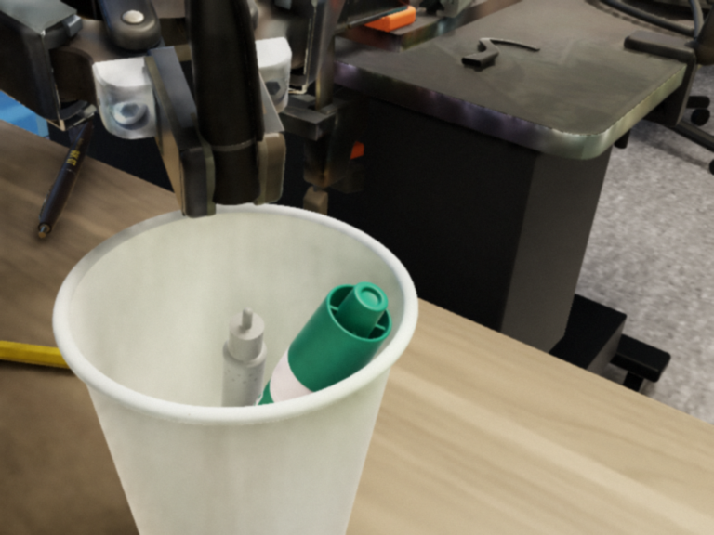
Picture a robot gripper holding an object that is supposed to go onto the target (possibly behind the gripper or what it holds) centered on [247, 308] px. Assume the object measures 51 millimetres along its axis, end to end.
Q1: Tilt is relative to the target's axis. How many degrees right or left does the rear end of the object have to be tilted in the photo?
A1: 5° right.

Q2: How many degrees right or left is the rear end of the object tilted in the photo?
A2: 5° left.

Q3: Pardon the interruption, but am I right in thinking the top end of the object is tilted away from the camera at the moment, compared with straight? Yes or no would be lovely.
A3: Yes

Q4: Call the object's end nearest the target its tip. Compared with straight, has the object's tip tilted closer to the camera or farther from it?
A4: Closer to the camera.

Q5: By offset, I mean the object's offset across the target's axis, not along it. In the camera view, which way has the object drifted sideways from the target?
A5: To the left
